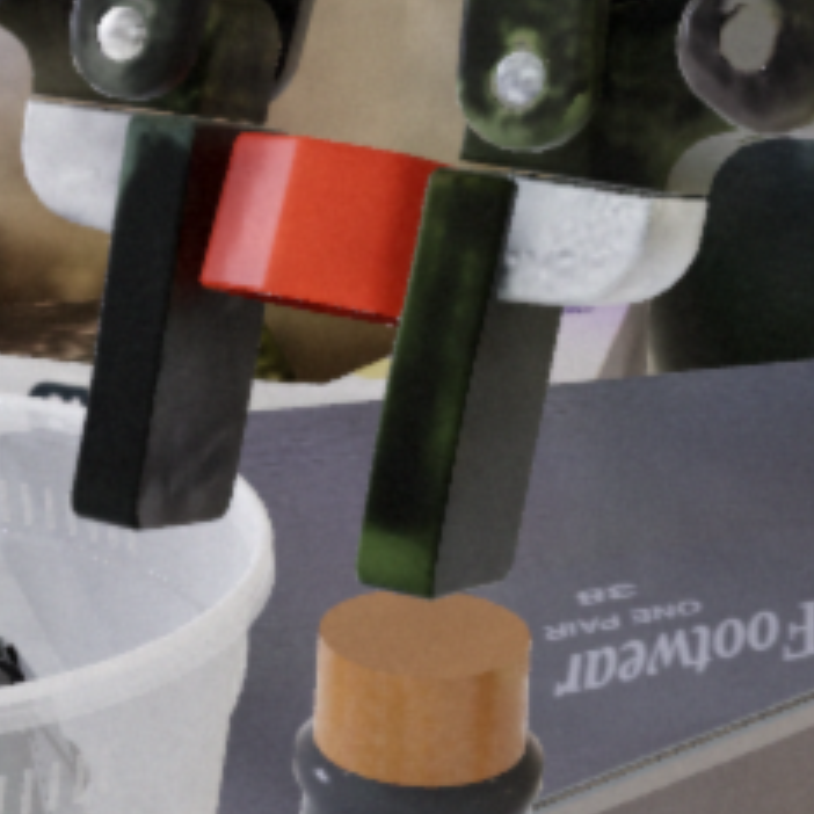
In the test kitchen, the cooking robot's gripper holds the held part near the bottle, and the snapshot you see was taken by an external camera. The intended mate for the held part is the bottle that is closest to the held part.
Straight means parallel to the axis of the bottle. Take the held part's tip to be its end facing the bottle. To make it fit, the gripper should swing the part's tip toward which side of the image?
Right
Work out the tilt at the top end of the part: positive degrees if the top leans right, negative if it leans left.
+9°
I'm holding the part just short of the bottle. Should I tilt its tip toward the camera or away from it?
Away from the camera.
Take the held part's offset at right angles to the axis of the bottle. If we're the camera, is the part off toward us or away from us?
toward us
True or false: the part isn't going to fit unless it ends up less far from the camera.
False
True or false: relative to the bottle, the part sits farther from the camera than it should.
False
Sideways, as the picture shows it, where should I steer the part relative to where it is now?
Further right
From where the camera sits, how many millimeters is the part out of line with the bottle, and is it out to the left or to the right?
10 mm, to the left
